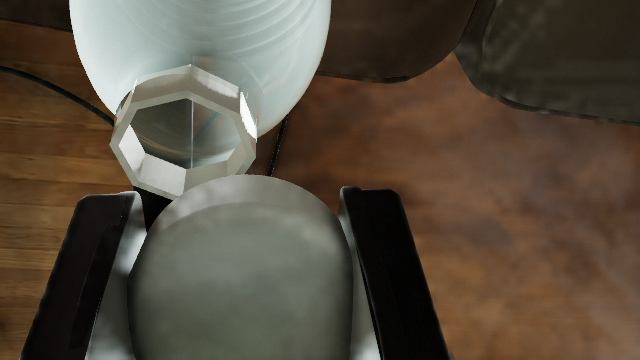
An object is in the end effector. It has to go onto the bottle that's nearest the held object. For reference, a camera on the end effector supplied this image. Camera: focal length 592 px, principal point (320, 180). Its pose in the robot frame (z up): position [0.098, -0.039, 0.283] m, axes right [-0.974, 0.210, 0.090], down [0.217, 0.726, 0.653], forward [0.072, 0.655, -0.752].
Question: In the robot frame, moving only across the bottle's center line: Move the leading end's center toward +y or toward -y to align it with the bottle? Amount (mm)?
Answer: -y, 2.7 mm

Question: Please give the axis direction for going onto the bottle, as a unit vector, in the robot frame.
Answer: [0.00, 0.00, -1.00]

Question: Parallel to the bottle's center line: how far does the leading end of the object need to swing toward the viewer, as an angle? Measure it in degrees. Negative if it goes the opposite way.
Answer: 21.7

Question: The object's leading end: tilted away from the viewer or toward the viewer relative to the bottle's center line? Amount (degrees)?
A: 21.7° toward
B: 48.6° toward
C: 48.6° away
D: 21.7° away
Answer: D

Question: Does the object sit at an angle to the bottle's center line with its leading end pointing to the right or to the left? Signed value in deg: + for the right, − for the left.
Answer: 2.9

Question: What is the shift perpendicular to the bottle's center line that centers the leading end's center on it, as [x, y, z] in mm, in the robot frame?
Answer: [10.7, -2.7, 0.0]

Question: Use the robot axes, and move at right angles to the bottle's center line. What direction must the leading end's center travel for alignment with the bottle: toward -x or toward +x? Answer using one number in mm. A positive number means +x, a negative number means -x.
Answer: 10.7
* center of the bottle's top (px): (184, 151)
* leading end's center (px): (248, 274)
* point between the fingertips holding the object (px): (247, 246)
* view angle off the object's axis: 27.9°
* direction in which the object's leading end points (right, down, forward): [-0.09, -0.32, 0.94]
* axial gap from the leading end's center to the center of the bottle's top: 28.2 mm
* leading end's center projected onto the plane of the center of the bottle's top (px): (248, 149)
